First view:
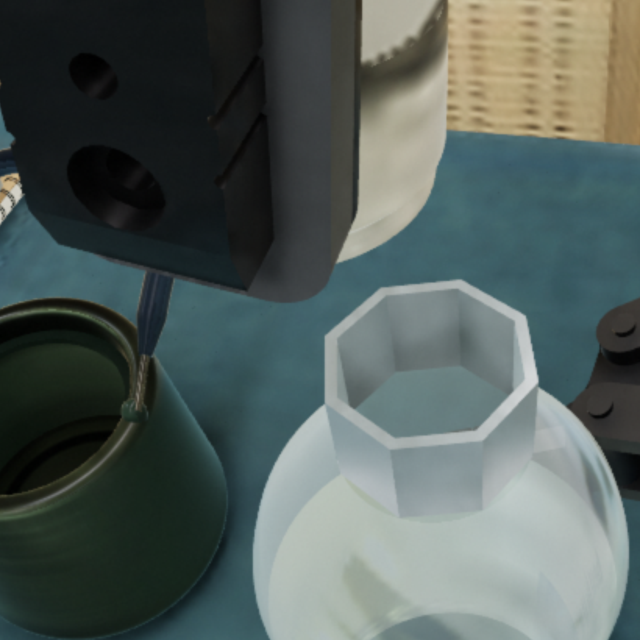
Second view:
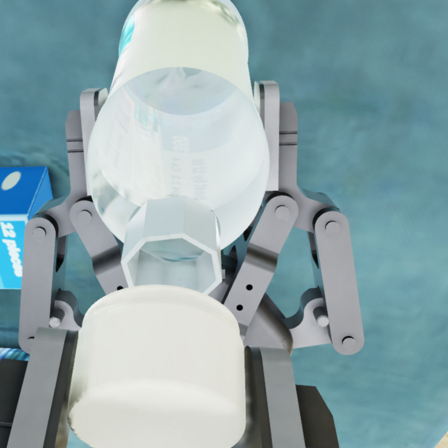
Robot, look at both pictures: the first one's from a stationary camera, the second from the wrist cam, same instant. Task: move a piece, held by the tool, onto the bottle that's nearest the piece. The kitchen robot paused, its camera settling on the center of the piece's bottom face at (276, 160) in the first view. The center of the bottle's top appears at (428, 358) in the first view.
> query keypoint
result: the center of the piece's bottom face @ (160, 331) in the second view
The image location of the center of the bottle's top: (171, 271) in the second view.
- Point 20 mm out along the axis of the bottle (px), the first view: (417, 229)
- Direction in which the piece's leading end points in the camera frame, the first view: [0.04, 0.76, 0.65]
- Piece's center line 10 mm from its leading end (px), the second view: (158, 380)
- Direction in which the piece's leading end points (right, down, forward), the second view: [0.05, -0.68, 0.73]
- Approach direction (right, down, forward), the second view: [0.06, -0.58, 0.81]
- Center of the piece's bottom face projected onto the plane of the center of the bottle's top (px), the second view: (167, 233)
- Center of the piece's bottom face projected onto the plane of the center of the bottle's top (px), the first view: (319, 360)
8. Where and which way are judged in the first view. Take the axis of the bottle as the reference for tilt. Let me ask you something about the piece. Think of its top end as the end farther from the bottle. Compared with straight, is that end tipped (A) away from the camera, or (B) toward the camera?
B
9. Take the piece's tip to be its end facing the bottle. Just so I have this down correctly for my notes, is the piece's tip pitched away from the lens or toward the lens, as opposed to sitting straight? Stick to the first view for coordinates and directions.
Away
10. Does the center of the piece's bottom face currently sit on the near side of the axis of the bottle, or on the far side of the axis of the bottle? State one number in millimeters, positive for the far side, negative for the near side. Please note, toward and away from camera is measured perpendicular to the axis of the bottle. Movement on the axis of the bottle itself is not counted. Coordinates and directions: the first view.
2.1
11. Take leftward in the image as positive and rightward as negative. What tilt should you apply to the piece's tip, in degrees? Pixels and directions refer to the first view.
-7.2°
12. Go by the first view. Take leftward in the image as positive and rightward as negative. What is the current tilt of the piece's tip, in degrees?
7.2°
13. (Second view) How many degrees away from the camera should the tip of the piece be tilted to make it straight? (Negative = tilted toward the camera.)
7.3°
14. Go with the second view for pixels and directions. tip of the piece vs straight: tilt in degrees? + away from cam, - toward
-7.3°
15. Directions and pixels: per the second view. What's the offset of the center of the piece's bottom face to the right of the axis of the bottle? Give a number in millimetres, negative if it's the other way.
-1.7
